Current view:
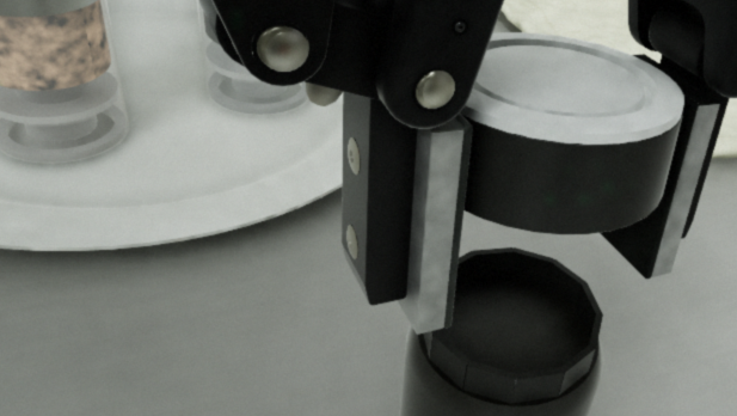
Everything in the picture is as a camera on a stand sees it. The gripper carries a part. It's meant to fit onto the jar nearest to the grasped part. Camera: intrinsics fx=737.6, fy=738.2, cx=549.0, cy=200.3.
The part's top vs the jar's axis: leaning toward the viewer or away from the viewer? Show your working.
If it were straight, the part would be seen about 56° from end-on
It's seen about 62° from end-on
Its top leans 62 - 56 = 6° away from the viewer, so its lower end points toward the viewer
Answer: Away
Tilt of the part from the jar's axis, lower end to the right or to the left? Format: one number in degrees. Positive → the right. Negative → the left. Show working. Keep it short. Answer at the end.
Lower end at [542, 168]
10 mm back along its center line: [551, 114]
If it were straight, that would be at [553, 117]
The difference has a component of 3.2 px to the left
At about 6.16 px/mm, that's 3.2 / 6.16 = 0.5 mm
Its top leans asin(0.5 / 10) = 3° that way, so its lower end points to the right
Answer: 3
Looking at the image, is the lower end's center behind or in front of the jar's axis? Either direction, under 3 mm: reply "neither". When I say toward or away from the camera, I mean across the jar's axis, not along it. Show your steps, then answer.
Lower end at [542, 168], jar at [514, 307]
Gap along the axis ≈ 34.0 mm
Pushed straight on, it lands at [513, 308]
Its miss has a component of 1.5 px toward the viewer
Scale that way ≈ 3.62 px/mm
Offset = 1.5 / 3.62 = 0.4 mm
Answer: neither
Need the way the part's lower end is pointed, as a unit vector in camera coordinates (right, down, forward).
[-0.14, 0.86, 0.50]
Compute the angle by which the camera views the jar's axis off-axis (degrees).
45
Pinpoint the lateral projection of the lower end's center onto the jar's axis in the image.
[544, 166]
